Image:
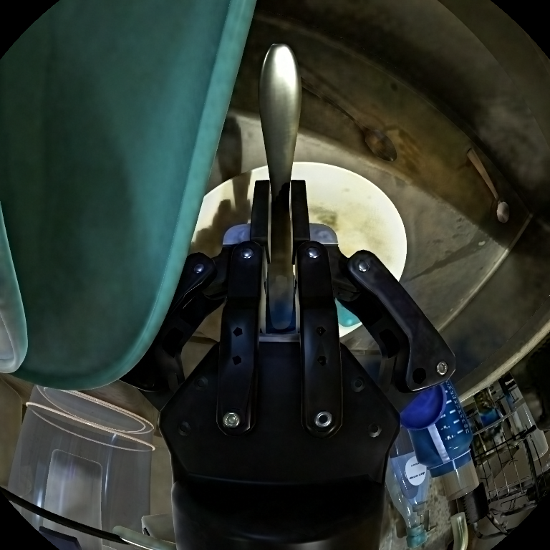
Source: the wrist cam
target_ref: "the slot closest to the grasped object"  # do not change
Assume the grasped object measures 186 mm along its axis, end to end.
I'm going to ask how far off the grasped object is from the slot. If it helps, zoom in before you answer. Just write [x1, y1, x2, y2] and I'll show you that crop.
[230, 260, 330, 360]
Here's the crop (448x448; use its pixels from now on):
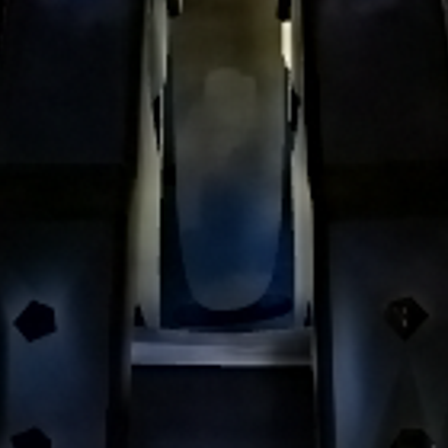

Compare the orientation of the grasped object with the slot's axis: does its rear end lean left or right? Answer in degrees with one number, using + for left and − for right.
0

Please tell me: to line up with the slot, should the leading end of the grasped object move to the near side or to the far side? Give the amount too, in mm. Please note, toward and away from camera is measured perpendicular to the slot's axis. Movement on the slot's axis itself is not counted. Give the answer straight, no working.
far side, 0.1 mm
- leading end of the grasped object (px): (230, 308)
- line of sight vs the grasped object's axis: 40°
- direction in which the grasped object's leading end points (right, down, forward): [0.02, 0.80, 0.60]
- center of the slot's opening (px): (232, 310)
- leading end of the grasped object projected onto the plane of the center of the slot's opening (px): (230, 310)
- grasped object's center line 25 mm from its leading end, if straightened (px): (229, 217)

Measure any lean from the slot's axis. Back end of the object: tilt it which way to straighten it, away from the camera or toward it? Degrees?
Toward the camera, 5°

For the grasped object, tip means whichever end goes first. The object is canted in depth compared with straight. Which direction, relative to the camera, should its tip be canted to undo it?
Away from the camera
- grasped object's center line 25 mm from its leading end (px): (230, 207)
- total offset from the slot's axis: 0.5 mm
